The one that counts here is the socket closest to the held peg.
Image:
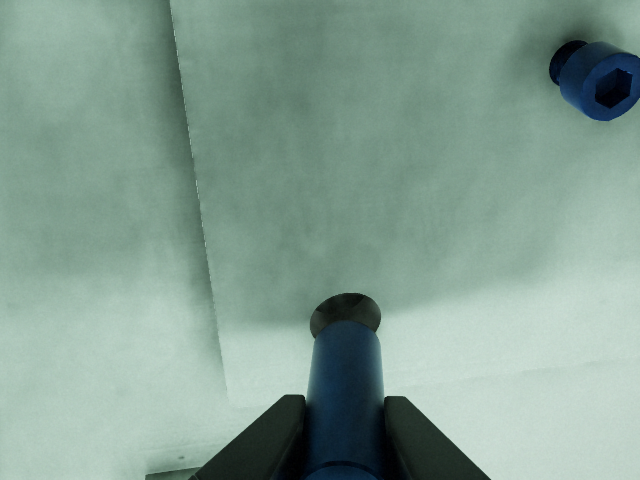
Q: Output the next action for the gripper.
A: Swing the held peg's back end 8 degrees right and 16 degrees away from the camera, pivoting on its leading end. Move the held peg 1 mm right and 4 mm towards the camera. Then guide it straight in.
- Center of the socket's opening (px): (345,321)
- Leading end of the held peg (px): (347,349)
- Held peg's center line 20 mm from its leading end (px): (345,397)
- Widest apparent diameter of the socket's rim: 72 px
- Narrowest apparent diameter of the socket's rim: 54 px
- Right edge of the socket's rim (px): (380,311)
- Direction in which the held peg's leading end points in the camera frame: [0.06, -0.33, 0.94]
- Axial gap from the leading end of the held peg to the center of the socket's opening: 5 mm
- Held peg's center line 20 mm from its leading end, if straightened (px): (365,415)
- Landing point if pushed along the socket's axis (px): (343,335)
